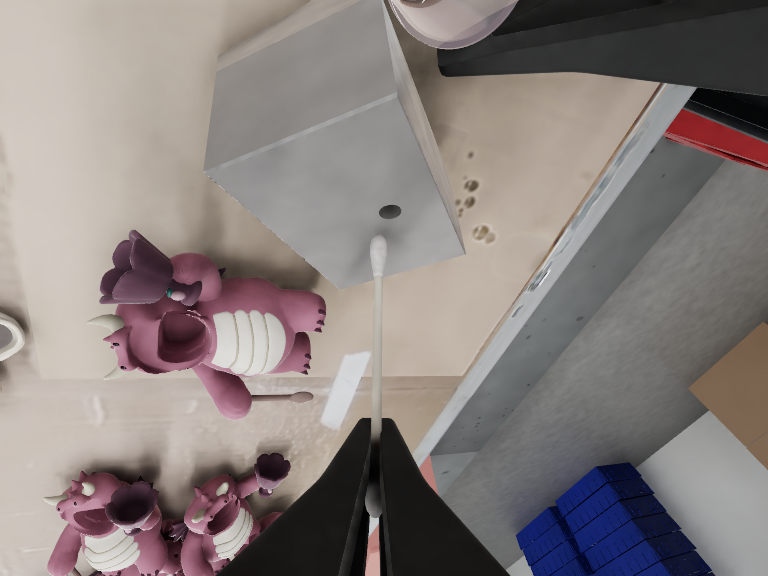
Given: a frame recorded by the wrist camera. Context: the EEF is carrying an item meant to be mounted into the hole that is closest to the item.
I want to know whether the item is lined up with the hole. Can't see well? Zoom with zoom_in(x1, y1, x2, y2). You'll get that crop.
zoom_in(290, 150, 470, 330)
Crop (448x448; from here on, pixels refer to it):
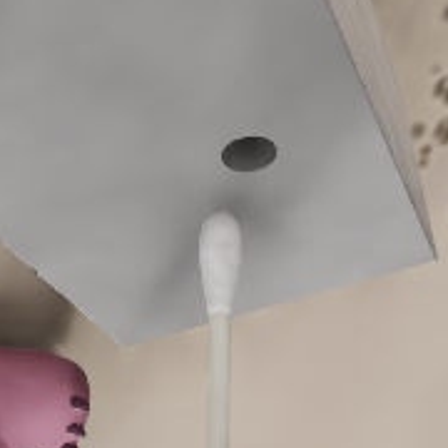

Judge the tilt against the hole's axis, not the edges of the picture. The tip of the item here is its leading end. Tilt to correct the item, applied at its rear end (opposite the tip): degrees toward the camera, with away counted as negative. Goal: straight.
2°

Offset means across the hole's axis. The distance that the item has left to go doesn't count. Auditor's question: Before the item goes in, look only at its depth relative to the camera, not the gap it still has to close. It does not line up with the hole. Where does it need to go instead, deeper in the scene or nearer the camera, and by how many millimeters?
Nearer the camera, 9.5 mm

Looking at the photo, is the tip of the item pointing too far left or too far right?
It's pointing too far right.
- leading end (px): [221, 210]
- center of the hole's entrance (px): [249, 154]
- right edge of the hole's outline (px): [277, 150]
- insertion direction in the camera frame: [-0.10, -0.88, 0.46]
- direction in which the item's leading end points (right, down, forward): [0.00, -0.91, 0.42]
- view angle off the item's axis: 58°
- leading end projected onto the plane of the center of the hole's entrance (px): [220, 208]
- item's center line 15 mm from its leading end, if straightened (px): [233, 321]
